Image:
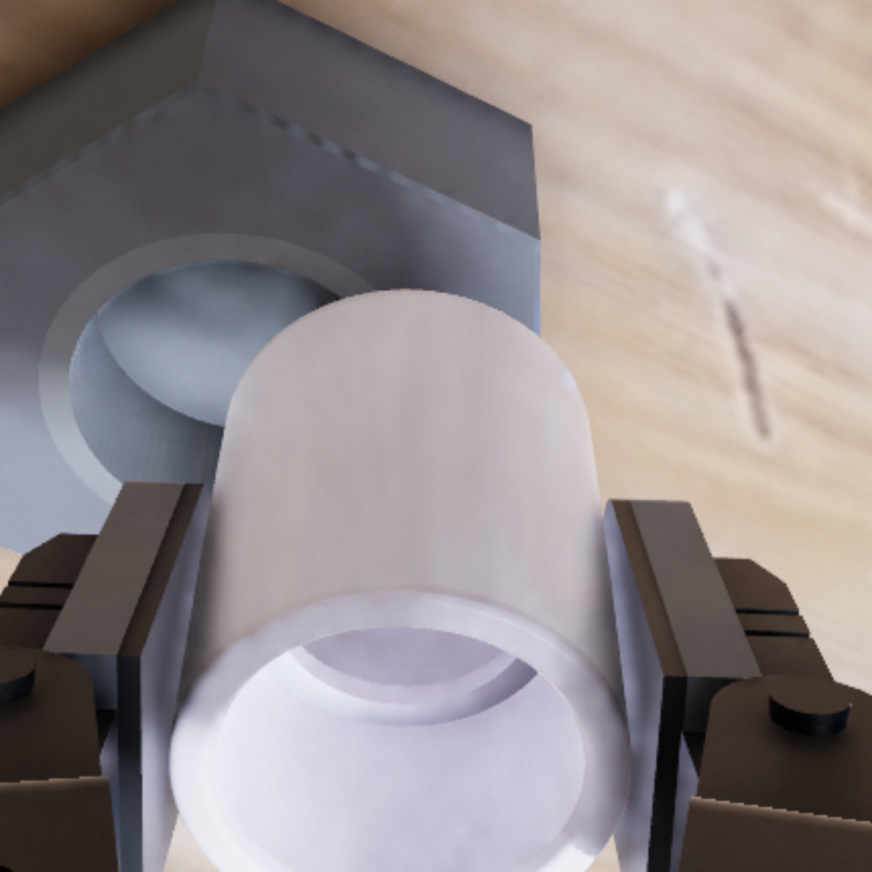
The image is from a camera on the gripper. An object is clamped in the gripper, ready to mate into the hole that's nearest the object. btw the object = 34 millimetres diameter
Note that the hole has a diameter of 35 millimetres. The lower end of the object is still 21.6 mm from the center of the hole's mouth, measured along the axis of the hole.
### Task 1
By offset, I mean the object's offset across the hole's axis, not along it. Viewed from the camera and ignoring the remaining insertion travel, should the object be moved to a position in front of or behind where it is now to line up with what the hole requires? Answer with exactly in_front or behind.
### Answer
behind
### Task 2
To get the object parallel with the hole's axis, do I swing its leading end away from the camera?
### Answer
No
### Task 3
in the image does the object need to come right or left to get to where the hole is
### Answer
left
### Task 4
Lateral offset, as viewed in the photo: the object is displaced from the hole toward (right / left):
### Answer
Right
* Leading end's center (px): (407, 448)
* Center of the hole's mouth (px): (234, 400)
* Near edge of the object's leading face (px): (427, 288)
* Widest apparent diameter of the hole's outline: 332 px
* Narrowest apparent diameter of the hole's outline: 262 px
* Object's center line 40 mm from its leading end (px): (400, 743)
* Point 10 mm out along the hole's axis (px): (226, 459)
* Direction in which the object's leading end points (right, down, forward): [0.02, -0.54, 0.84]
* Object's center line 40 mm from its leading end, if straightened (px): (399, 777)
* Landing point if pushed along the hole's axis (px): (411, 316)
